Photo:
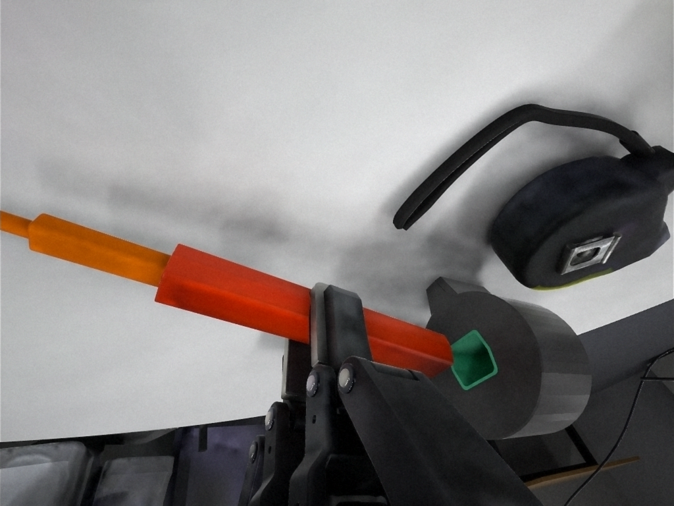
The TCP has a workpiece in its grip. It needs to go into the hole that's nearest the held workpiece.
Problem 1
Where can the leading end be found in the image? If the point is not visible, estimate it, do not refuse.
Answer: (437, 356)
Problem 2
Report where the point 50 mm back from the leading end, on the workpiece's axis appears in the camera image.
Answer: (357, 331)
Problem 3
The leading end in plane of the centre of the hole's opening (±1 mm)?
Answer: no
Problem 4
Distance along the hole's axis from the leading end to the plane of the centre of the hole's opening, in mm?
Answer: 18 mm
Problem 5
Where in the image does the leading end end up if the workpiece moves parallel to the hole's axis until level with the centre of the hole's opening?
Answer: (461, 358)
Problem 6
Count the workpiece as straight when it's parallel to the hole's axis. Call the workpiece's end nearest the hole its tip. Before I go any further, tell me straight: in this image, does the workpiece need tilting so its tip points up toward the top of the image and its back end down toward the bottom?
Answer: Yes
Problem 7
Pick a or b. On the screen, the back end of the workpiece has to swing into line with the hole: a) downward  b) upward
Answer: a
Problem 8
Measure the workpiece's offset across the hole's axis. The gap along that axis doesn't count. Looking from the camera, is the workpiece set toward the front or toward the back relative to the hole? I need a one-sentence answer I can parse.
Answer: It is set toward the back.
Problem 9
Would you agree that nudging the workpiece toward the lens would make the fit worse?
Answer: No
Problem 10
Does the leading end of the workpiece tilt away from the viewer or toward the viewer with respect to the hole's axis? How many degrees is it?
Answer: toward, 3°
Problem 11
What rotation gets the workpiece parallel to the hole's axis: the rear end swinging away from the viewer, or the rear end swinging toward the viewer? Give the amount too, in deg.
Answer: toward, 3°
